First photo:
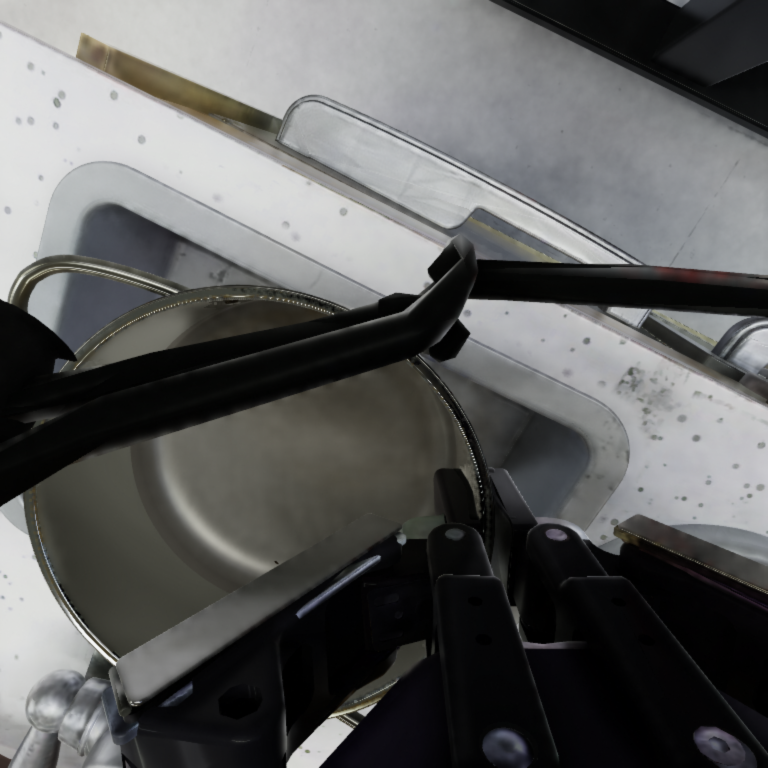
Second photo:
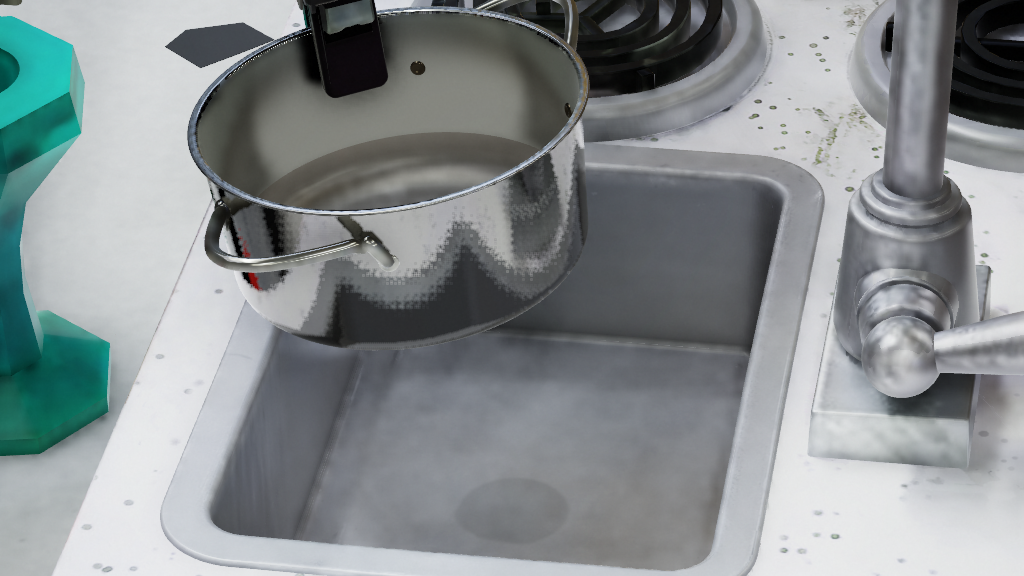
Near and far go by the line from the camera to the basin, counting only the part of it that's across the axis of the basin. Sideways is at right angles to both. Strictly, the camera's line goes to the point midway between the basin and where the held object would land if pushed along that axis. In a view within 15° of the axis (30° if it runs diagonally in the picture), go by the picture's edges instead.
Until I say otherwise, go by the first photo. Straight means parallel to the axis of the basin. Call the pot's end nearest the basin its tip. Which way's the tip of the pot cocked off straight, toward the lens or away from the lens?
Away
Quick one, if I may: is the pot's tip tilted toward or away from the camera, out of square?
Away
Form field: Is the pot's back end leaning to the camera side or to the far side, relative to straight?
The back end leans 6° to the camera side.
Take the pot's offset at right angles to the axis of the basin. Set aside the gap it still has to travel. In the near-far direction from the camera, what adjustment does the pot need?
Move it farther from the camera.
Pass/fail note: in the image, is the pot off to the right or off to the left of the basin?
Off to the right
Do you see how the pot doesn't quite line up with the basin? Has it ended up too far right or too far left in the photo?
It's ended up too far right.
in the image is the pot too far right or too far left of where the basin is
too far right
